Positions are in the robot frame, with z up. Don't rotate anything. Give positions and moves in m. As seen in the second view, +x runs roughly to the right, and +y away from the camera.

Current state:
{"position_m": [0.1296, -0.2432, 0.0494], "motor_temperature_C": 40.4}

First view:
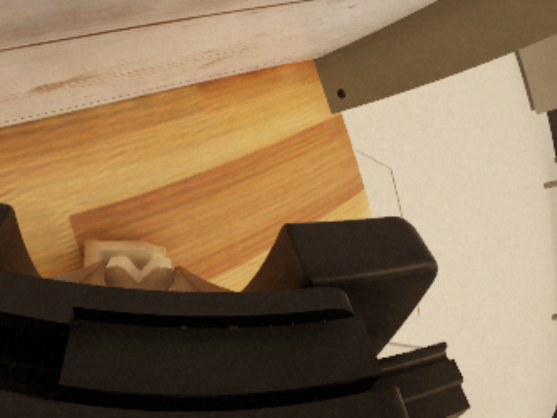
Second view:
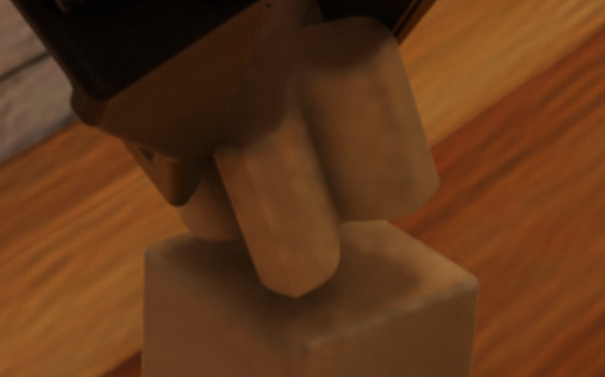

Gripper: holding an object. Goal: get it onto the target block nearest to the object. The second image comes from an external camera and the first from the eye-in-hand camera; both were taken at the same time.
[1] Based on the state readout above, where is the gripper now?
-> [0.1296, -0.2432, 0.0494]
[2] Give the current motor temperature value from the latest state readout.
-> 40.4 C
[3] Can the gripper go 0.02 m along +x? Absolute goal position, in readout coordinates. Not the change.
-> [0.1496, -0.2432, 0.0494]
